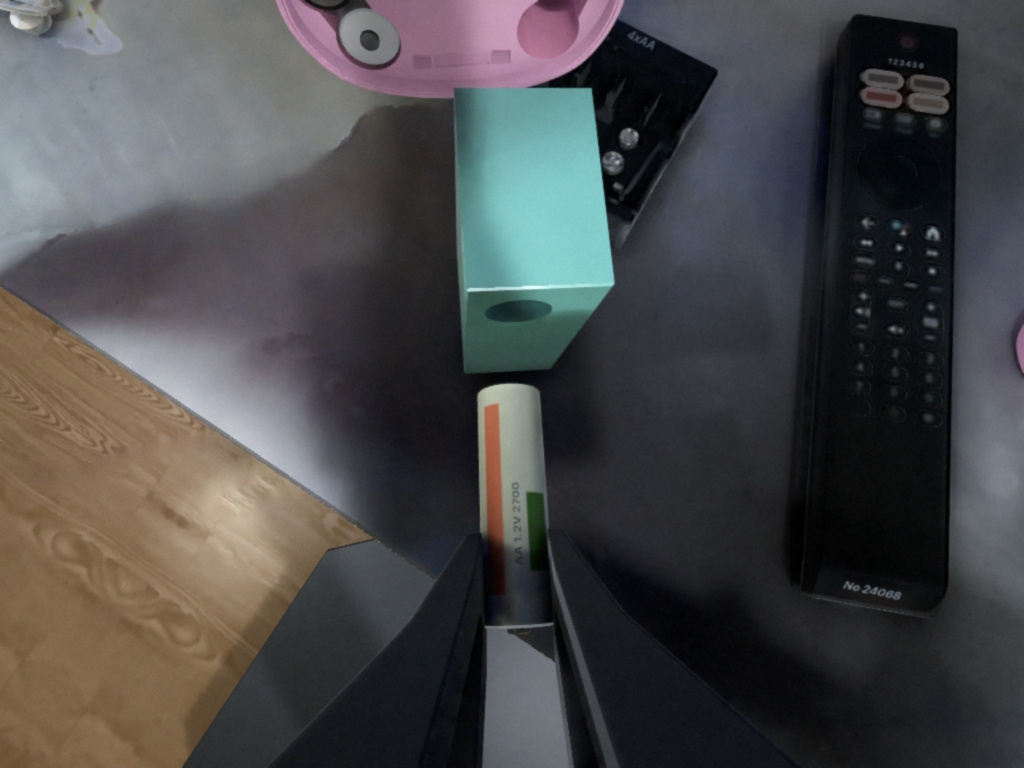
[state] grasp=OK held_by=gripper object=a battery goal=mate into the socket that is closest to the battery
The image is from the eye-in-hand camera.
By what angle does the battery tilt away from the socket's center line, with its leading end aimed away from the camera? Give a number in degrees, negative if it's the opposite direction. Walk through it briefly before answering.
If it were straight, the battery would be seen about 80° from end-on
It's seen about 69° from end-on
Its rear end leans 80 - 69 = 11° nearer to the camera, so its leading end points further from the camera
Answer: 11
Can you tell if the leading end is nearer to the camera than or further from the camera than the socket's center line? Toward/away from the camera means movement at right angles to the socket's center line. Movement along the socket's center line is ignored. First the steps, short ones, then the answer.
Leading end at (508, 392), socket at (518, 311)
Gap along the axis ≈ 22.9 mm
Pushed straight in, it lands at (501, 296)
Its miss has a component of 16.4 px nearer to the camera
Scale that way ≈ 1.34 px/mm
Offset = 16.4 / 1.34 = 12.2 mm
Answer: nearer
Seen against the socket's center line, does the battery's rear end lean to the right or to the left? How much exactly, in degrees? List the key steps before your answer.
Leading end at (508, 392)
50 mm back along its center line: (519, 633)
If it were straight, that would be at (526, 624)
The difference has a component of 6.3 px to the left
At about 4.95 px/mm, that's 6.3 / 4.95 = 1.3 mm
Its rear end leans asin(1.3 / 50) = 1° that way, so its leading end points to the right
Answer: left, 1°
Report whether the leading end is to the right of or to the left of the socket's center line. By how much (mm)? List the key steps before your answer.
Leading end at (508, 392), socket at (518, 311)
Gap along the axis ≈ 22.9 mm
Pushed straight in, it lands at (501, 296)
Its miss has a component of 15.9 px to the left
Scale that way ≈ 4.03 px/mm
Offset = 15.9 / 4.03 = 3.9 mm
Answer: left, 3.9 mm
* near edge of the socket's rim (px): (518, 300)
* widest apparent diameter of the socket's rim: 68 px
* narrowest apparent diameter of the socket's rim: 22 px
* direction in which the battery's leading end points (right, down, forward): [-0.04, -0.93, 0.37]
